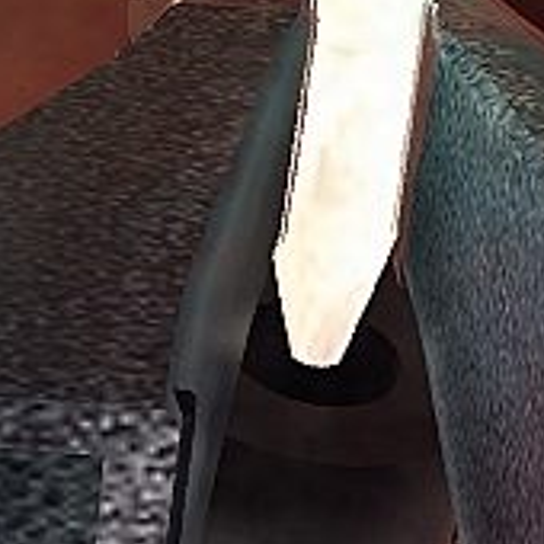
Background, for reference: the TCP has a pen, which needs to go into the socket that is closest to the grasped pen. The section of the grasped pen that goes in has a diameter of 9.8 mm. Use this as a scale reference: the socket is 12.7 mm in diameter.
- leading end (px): (316, 354)
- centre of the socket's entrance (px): (314, 352)
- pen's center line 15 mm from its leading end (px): (341, 157)
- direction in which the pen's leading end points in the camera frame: [-0.14, 0.93, 0.34]
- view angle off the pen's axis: 62.8°
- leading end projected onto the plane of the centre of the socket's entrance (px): (306, 392)
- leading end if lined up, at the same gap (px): (324, 315)
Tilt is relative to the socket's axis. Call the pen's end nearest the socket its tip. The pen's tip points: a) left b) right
b
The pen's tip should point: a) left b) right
a
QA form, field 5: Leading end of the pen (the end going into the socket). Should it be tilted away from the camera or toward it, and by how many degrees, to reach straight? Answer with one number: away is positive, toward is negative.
6.5°
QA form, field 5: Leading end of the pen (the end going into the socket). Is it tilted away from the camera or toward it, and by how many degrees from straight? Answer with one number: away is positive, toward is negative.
-6.5°
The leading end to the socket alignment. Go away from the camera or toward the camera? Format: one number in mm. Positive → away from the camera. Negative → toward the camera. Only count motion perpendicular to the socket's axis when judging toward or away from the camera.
+5
